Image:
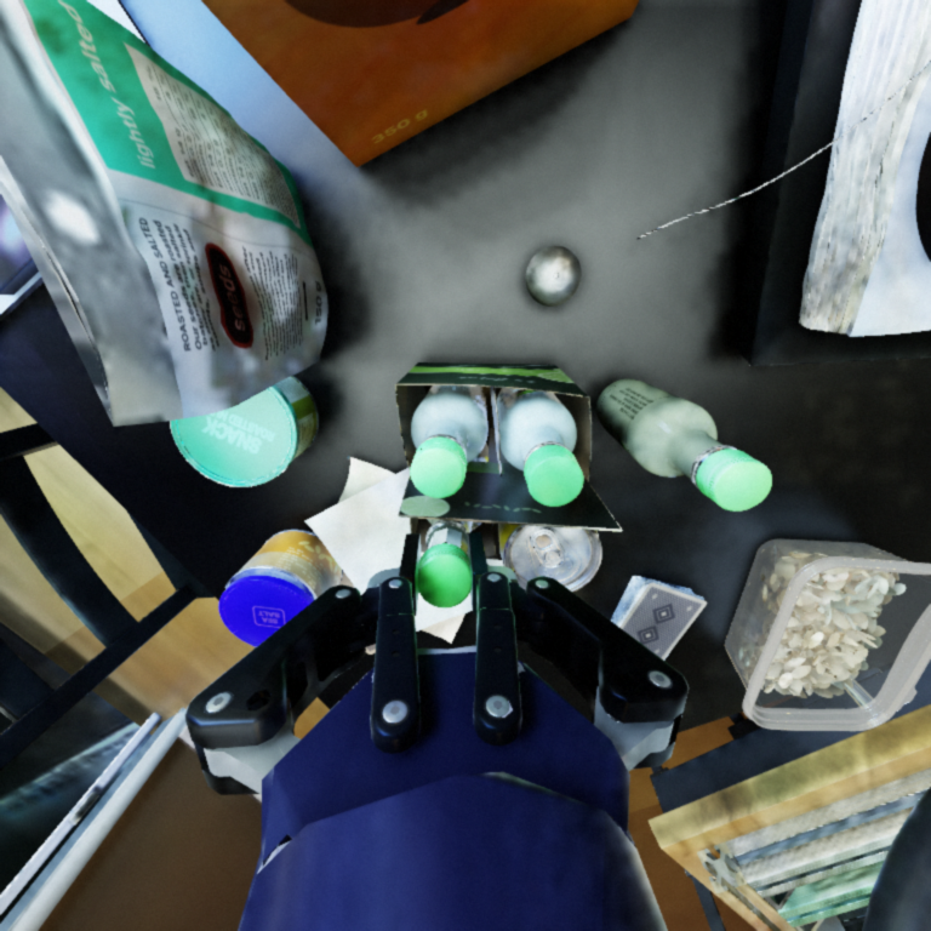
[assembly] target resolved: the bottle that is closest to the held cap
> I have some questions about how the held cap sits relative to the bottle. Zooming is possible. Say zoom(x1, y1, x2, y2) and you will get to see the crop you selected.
zoom(400, 500, 530, 630)
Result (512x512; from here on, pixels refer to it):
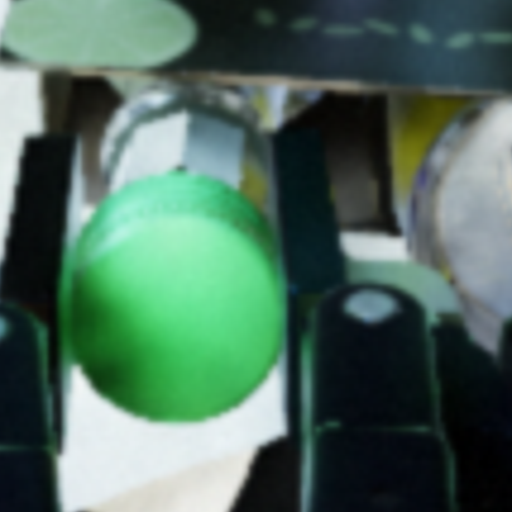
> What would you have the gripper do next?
Swing the held cap's back end 4 degrees left and 17 degrees away from the camera, pivoting on its leading end. Then slide it straight on.
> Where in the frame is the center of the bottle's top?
[181, 234]
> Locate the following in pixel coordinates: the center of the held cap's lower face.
[176, 269]
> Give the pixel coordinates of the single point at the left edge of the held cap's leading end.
[73, 256]
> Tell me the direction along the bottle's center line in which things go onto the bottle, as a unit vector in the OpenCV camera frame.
[0.05, -0.36, 0.93]
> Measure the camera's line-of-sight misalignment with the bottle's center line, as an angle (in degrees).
35 degrees
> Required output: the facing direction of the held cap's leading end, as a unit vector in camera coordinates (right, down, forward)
[-0.06, -0.09, 0.99]
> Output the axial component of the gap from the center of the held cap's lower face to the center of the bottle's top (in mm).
7.6 mm
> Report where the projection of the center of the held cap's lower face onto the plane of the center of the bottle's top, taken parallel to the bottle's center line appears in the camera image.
[182, 234]
